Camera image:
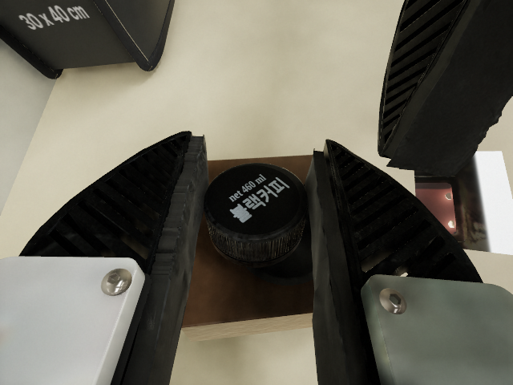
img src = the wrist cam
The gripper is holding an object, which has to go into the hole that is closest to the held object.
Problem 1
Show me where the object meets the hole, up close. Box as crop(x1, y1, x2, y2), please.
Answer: crop(130, 100, 360, 330)
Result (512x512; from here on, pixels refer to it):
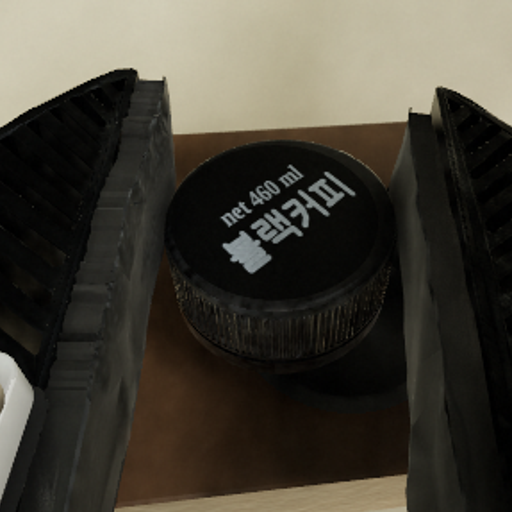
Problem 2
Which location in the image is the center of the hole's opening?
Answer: [346, 298]
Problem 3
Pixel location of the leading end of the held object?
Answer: [281, 280]
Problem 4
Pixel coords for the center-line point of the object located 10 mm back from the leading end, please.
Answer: [281, 247]
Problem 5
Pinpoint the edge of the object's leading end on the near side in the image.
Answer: [262, 374]
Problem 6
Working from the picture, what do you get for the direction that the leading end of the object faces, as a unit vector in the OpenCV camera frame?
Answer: [-0.01, 0.68, 0.73]
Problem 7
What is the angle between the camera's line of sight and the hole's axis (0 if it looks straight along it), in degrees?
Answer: 30.9
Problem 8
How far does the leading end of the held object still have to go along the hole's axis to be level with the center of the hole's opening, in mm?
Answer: 7 mm
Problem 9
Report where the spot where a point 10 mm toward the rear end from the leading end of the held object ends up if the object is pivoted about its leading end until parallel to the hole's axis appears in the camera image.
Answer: [283, 250]
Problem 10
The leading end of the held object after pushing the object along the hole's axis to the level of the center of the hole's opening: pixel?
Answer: [280, 299]
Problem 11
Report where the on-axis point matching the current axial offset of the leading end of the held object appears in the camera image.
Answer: [350, 279]
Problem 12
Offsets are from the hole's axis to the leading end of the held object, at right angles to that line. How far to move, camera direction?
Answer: 3 mm away from the camera.
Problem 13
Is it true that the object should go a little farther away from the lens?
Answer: Yes
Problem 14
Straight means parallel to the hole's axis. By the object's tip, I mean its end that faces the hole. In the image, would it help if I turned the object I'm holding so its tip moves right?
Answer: No
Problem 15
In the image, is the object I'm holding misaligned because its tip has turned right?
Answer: Yes
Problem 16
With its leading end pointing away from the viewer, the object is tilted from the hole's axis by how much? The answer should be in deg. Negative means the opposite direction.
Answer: -3.9
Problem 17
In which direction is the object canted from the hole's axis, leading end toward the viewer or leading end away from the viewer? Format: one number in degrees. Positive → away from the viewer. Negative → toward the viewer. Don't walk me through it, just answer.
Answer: -3.9
